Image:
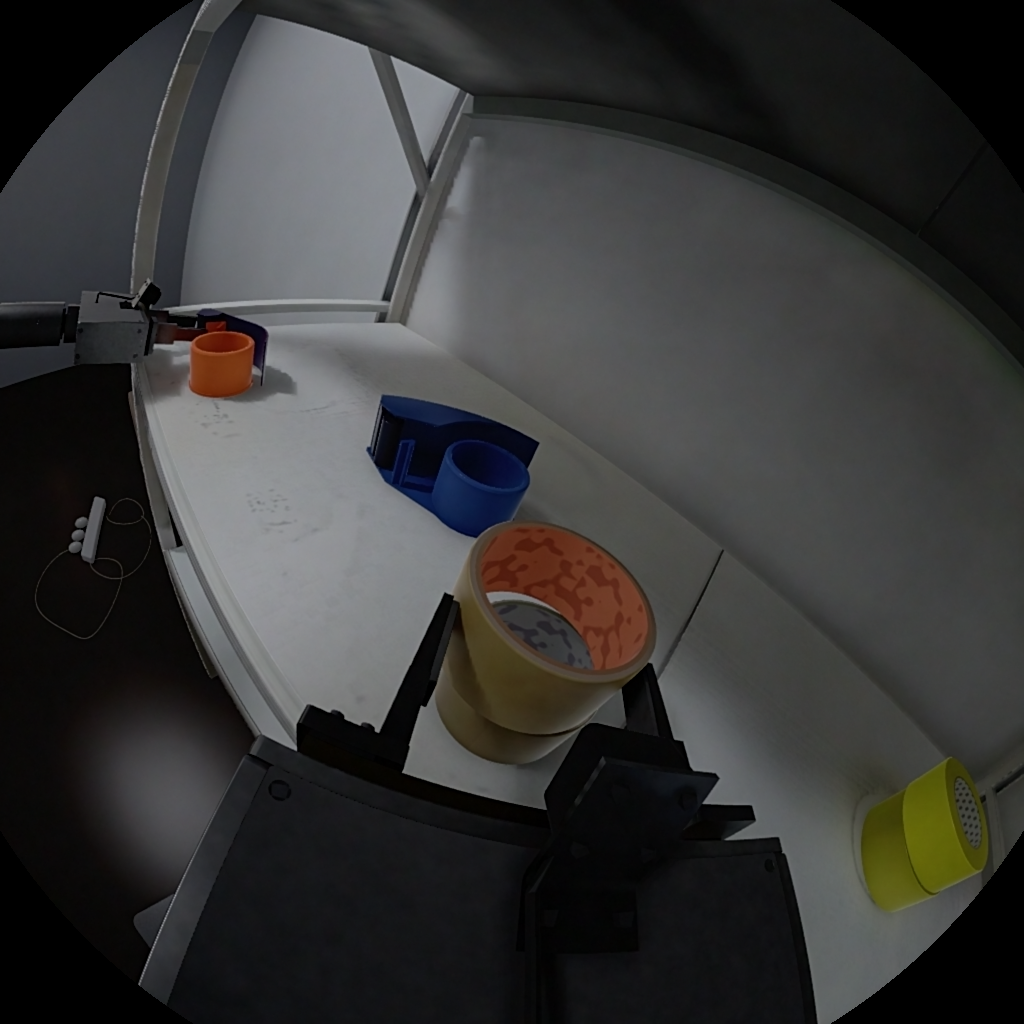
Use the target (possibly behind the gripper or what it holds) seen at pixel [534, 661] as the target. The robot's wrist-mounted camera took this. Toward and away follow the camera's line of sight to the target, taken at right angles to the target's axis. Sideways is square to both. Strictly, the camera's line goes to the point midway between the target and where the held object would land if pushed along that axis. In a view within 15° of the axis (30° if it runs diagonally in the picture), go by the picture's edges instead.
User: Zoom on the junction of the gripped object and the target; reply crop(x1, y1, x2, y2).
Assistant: crop(350, 530, 660, 840)
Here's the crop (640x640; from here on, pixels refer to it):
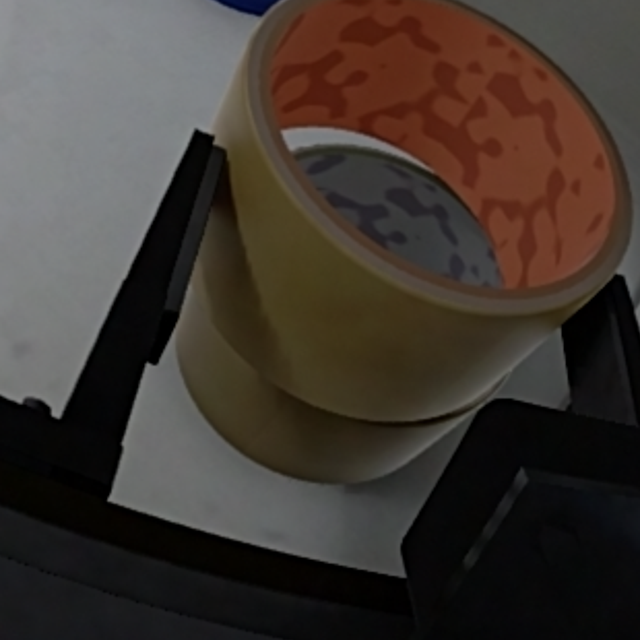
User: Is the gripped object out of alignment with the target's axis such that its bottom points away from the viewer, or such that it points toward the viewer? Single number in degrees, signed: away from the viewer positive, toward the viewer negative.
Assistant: -2
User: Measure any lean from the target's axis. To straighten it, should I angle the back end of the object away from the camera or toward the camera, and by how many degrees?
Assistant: Toward the camera, 2 degrees
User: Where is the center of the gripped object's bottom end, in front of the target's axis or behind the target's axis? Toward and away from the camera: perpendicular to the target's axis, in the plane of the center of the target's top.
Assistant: in front
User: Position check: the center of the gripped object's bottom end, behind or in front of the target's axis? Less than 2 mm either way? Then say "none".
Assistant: in front
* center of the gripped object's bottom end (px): (360, 252)
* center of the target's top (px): (380, 271)
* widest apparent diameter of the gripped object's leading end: 369 px
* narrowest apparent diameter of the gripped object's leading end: 280 px
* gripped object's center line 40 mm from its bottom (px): (438, 145)
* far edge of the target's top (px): (448, 179)
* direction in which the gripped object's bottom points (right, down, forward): [-0.37, 0.75, 0.54]
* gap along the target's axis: 14 mm
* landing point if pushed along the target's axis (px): (338, 282)
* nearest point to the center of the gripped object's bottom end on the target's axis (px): (404, 241)
